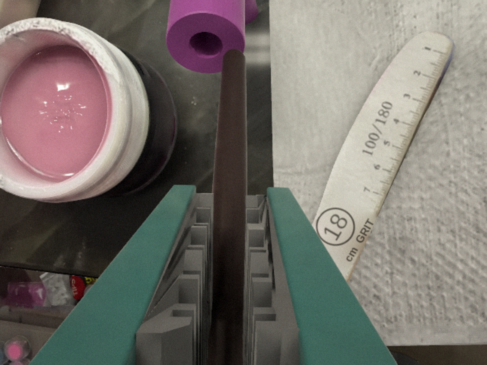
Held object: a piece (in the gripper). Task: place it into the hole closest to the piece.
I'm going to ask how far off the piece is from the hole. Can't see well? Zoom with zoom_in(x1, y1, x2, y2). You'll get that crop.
zoom_in(130, 0, 310, 180)
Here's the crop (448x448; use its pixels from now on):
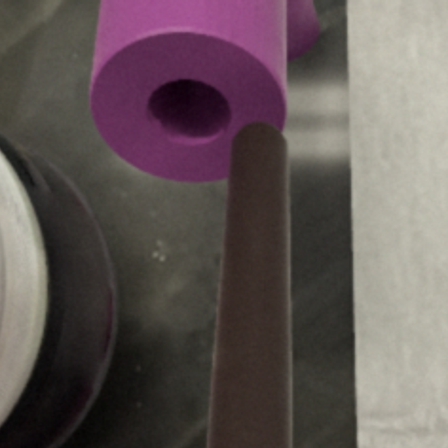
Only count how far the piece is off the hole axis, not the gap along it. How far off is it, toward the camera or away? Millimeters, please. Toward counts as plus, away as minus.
+2 mm
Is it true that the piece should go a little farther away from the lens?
Yes
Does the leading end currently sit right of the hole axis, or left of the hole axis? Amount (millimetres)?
Right, 8 mm
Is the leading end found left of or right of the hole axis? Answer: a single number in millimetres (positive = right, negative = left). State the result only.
+8
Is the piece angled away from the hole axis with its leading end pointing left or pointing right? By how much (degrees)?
Right, 1°
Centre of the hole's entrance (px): (188, 113)
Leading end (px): (259, 135)
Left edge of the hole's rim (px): (145, 111)
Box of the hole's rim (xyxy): [145, 79, 231, 144]
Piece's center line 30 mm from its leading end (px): (252, 352)
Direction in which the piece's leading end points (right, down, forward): [0.01, -0.87, 0.49]
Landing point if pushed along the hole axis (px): (260, 100)
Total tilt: 1°
